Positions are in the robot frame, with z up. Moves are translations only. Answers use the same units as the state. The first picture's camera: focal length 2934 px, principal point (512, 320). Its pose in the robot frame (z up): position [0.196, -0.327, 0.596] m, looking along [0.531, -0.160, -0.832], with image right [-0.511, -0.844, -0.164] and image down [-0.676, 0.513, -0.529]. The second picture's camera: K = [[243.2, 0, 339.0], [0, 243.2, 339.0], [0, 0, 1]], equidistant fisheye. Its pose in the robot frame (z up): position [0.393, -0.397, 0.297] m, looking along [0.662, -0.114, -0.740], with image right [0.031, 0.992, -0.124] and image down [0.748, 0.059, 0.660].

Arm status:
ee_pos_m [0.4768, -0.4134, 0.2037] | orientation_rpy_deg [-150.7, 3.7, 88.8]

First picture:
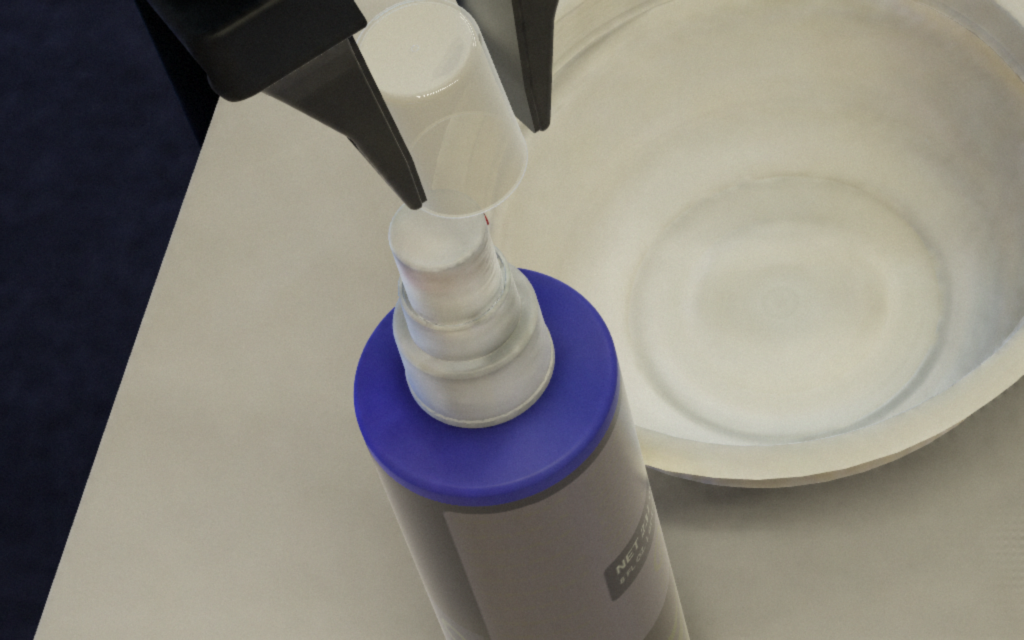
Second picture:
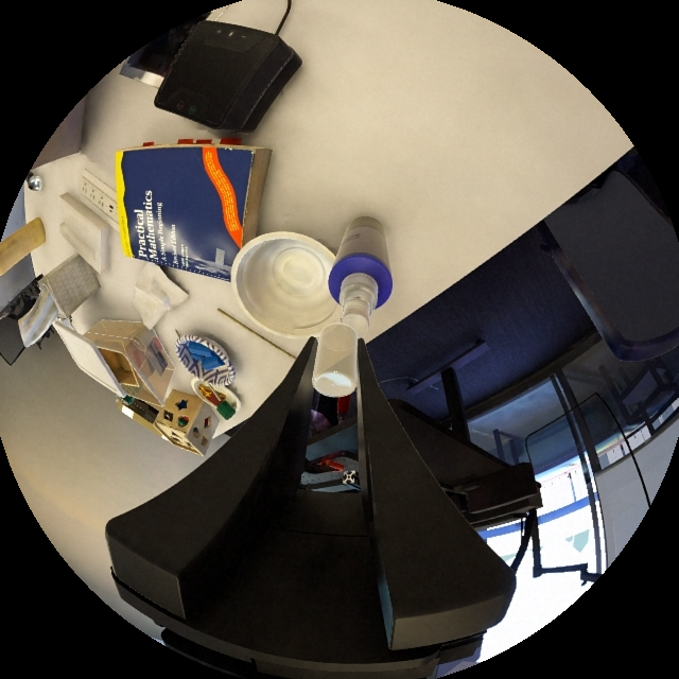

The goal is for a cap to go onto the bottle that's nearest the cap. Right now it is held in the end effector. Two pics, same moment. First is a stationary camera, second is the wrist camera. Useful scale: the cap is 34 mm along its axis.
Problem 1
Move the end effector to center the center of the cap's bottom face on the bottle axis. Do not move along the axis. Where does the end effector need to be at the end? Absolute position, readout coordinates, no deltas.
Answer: [0.4774, -0.4052, 0.2037]
